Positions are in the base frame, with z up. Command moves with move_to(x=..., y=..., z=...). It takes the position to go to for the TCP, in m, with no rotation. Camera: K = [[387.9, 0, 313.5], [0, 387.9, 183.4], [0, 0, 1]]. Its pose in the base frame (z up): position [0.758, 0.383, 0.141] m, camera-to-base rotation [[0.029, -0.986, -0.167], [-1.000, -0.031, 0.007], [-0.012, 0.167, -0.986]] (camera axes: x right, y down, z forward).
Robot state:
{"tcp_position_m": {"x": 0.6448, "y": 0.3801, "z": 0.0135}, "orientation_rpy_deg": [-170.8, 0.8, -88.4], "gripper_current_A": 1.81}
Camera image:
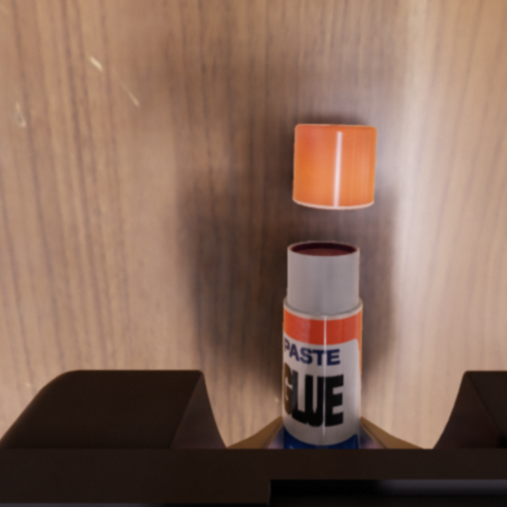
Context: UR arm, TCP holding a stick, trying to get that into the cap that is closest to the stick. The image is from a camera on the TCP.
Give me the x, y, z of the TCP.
{"x": 0.6448, "y": 0.3801, "z": 0.0135}

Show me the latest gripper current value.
1.81 A
